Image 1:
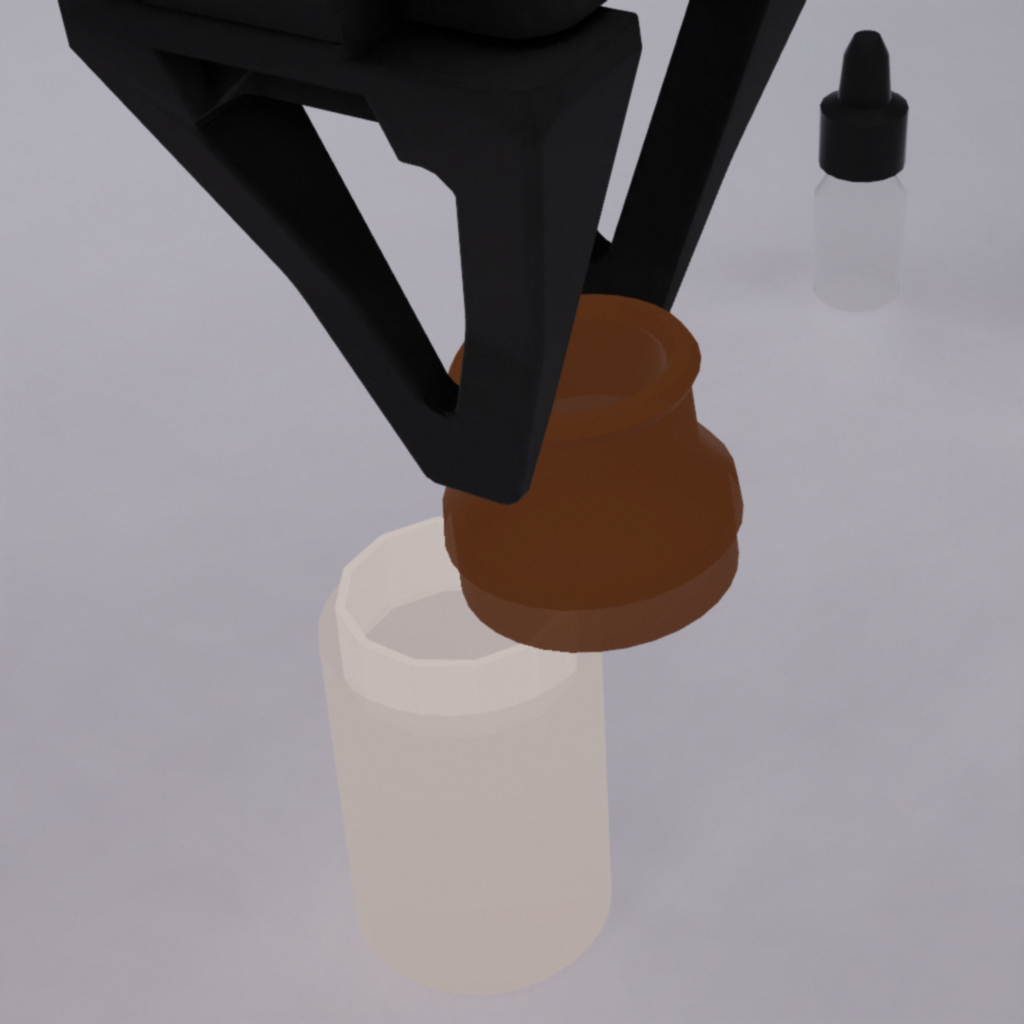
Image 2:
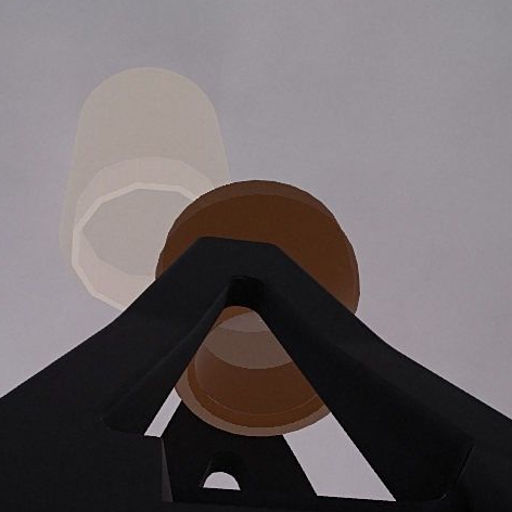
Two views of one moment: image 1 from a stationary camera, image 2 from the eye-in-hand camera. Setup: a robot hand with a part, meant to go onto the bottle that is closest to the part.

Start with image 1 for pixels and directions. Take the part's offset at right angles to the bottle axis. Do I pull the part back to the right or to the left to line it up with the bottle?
left
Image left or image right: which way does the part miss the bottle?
Image right
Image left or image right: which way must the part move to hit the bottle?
Image left
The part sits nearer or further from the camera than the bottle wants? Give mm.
Nearer, 8 mm.
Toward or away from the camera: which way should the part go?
Away from the camera
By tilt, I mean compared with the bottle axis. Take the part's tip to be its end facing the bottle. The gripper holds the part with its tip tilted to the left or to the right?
The tip is tilted to the right.
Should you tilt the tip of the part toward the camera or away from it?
away
